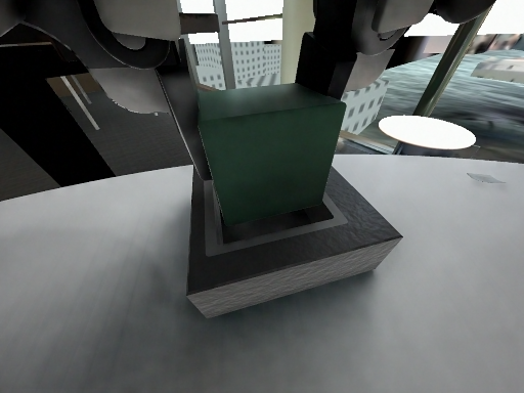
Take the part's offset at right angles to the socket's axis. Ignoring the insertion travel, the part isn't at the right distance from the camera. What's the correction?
Bring it closer to the camera.
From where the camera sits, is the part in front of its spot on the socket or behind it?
behind
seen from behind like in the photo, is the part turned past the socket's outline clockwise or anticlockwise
anticlockwise
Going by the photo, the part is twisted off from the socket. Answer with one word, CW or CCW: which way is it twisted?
CCW
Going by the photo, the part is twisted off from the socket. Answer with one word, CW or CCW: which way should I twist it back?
CW
